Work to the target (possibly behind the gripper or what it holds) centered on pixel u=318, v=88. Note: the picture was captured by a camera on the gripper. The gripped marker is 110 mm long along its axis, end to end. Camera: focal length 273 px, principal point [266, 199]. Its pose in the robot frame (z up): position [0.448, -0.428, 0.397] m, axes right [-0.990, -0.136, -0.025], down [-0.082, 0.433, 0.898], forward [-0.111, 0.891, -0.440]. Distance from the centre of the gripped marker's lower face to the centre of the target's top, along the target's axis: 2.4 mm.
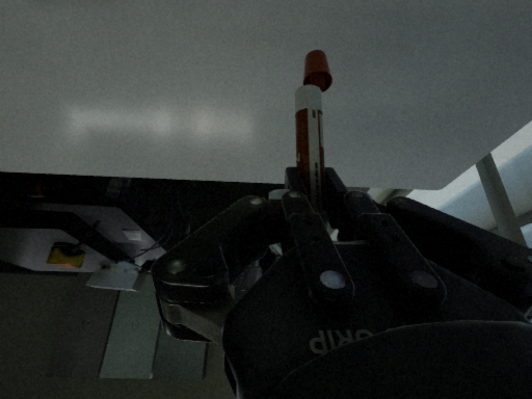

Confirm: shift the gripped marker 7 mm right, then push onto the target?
No. Swing the gripped marker's back end 11° closer to the camera, pivoting on its leading end. Then make that move, and slide it straight on.

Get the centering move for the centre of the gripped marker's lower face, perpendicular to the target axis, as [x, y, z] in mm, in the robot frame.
[-6.4, -2.3, 0.0]

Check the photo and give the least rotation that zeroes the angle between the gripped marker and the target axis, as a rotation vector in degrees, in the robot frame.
[11, 2, 0]

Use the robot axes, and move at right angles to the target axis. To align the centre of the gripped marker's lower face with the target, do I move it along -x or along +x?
-x

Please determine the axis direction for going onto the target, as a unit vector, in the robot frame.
[0.00, 0.00, -1.00]

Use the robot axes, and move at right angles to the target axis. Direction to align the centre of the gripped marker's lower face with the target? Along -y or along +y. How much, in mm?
2 mm -y

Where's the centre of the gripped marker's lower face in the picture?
[307, 92]

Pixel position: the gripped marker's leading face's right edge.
[321, 91]

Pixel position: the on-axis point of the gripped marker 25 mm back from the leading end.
[309, 127]

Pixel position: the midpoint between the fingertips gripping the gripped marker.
[307, 182]

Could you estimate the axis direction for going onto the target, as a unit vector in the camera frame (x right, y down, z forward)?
[0.02, -0.90, 0.44]

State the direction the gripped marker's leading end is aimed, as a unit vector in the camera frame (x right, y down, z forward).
[0.01, -0.96, 0.26]

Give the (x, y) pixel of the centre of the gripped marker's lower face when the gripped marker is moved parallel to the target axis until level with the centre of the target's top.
[307, 90]
